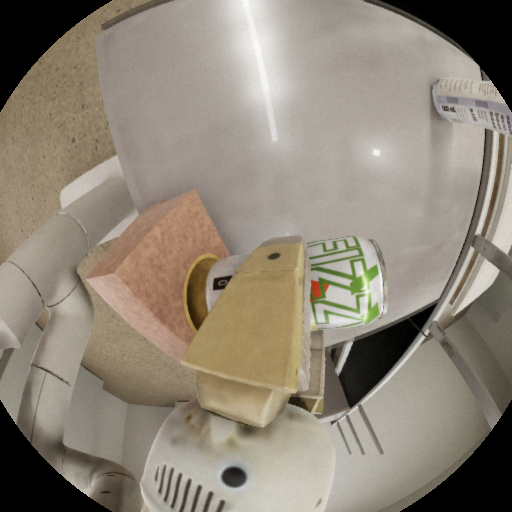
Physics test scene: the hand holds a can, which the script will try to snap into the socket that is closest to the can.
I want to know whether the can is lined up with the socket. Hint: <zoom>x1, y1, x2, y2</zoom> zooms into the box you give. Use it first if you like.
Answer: <zoom>130, 190, 440, 500</zoom>
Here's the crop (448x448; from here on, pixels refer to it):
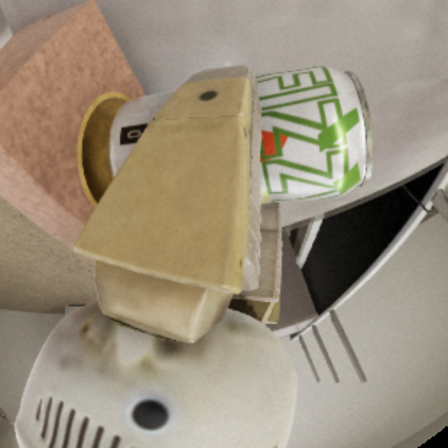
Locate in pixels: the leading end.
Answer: [131, 155]
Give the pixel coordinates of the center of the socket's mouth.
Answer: [122, 156]
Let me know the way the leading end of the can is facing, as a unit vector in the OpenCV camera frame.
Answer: [-0.92, 0.17, 0.36]
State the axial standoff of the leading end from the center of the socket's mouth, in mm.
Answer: 3.8 mm
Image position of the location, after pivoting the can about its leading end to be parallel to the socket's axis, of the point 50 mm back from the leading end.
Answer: [215, 149]
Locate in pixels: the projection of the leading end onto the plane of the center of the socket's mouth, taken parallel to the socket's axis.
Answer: [125, 156]
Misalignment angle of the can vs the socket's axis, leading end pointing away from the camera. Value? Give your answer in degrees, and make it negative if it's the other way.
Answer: -1
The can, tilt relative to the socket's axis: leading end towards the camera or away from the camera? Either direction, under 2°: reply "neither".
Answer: neither
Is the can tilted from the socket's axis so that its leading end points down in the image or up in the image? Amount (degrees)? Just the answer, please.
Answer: Down, 1°
